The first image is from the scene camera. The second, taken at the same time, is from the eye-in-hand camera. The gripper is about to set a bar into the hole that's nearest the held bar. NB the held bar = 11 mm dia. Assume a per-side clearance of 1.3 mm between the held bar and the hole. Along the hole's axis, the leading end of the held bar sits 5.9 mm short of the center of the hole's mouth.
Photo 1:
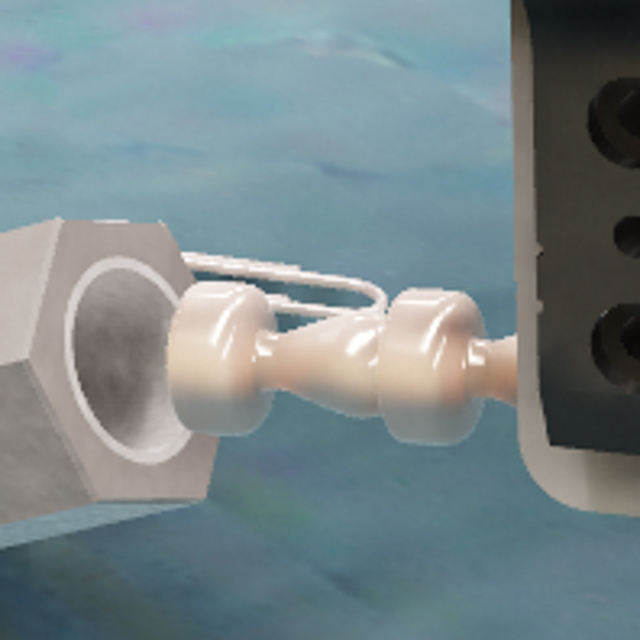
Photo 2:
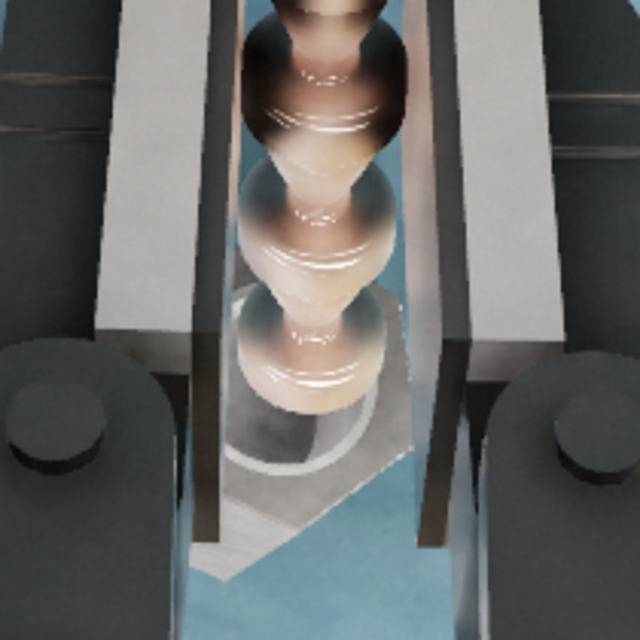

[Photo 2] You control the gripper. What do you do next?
Swing the bar's tail end 12 degrees right and 18 degrees down in the image, pivoting on its leading end. Then slide it straight in.
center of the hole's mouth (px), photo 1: [134, 360]
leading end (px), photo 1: [192, 357]
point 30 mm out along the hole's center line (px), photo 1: [457, 280]
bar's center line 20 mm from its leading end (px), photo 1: [453, 368]
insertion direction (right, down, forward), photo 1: [-0.72, 0.19, 0.66]
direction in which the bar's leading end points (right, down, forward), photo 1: [-0.90, -0.03, 0.43]
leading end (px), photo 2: [310, 354]
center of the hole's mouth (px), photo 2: [281, 377]
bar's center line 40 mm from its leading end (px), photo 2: [326, 28]
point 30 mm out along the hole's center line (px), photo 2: [381, 286]
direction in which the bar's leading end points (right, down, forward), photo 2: [-0.11, 0.52, 0.85]
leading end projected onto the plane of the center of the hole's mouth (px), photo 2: [292, 370]
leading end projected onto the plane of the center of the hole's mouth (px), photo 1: [130, 372]
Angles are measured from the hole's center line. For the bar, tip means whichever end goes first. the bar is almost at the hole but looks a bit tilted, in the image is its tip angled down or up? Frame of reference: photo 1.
its tip is angled up.
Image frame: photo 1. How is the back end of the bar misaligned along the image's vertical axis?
Tilted down
